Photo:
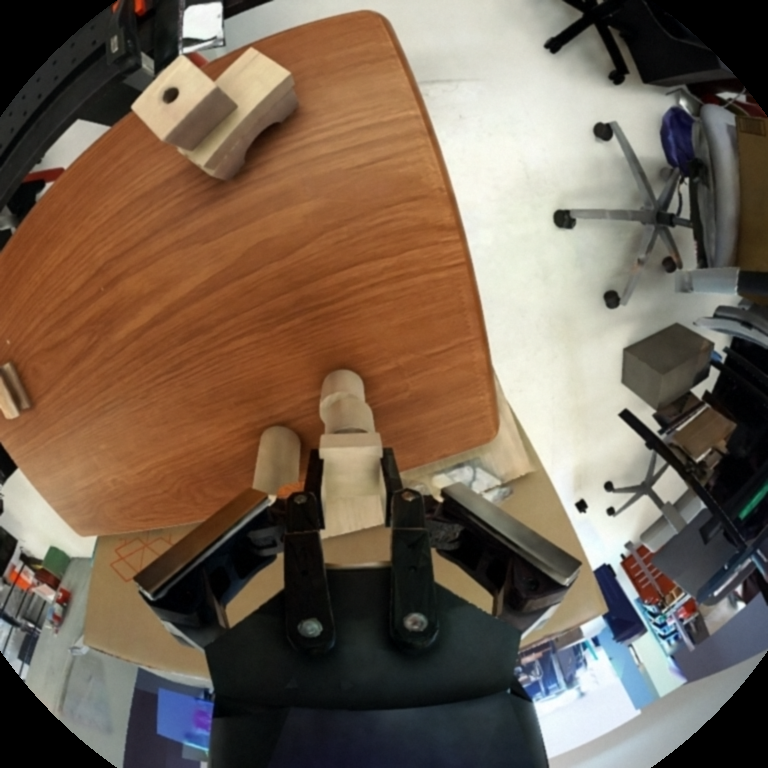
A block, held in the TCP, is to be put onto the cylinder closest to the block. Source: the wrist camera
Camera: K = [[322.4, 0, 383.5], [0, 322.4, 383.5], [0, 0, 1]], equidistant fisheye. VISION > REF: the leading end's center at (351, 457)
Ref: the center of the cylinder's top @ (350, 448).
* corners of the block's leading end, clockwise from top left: (320, 433), (379, 431), (380, 479), (325, 481)
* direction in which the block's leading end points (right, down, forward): [-0.11, -0.31, 0.94]
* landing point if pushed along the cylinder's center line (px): (351, 448)
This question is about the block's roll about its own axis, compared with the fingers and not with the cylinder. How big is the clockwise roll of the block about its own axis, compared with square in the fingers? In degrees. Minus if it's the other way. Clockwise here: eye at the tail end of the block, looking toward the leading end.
-2
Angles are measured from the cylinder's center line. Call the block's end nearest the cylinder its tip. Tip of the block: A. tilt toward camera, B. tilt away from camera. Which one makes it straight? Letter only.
A
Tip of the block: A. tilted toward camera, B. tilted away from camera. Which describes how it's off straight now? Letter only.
B
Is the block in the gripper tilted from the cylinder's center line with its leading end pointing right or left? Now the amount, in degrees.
0 degrees
